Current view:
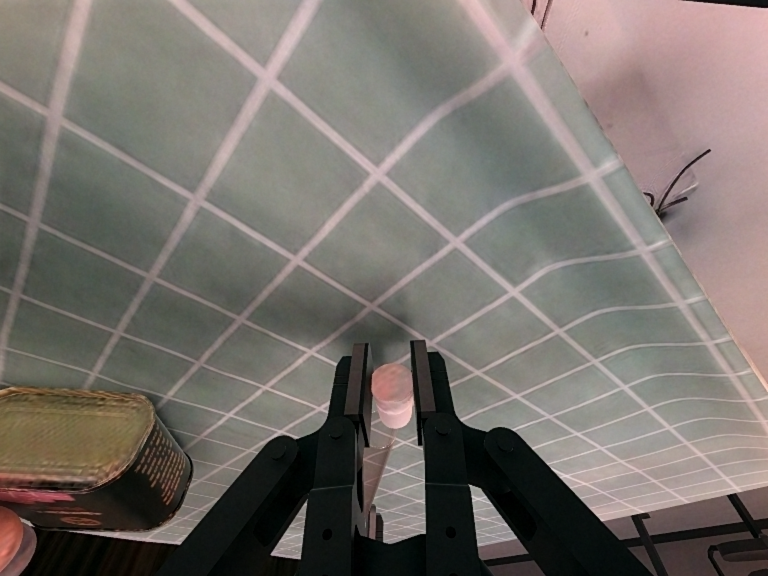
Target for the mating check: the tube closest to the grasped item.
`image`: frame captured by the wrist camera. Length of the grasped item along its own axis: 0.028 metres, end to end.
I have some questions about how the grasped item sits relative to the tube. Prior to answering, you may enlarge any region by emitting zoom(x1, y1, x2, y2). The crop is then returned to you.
zoom(340, 340, 460, 460)
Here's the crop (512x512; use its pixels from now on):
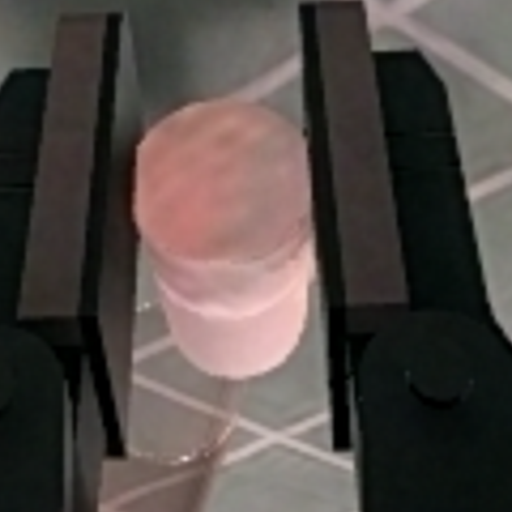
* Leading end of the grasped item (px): (236, 314)

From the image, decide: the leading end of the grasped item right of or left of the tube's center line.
Right

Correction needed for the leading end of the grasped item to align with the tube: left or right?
Left
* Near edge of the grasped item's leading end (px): (218, 379)
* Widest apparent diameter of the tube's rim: 152 px
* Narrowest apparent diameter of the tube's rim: 144 px
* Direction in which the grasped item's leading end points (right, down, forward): [0.08, 0.76, 0.65]

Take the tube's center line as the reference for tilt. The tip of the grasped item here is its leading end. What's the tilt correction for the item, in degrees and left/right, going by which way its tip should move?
12° left

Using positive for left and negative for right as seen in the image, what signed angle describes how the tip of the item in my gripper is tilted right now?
-12°
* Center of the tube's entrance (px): (164, 378)
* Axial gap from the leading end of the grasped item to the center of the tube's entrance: 13.2 mm

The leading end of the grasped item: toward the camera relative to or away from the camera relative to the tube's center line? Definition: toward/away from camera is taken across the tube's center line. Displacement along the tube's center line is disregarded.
Away

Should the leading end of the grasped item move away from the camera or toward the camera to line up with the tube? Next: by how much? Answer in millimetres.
Toward, 3.9 mm
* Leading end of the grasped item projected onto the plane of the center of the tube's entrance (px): (220, 364)
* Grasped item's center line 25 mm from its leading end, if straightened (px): (272, 202)
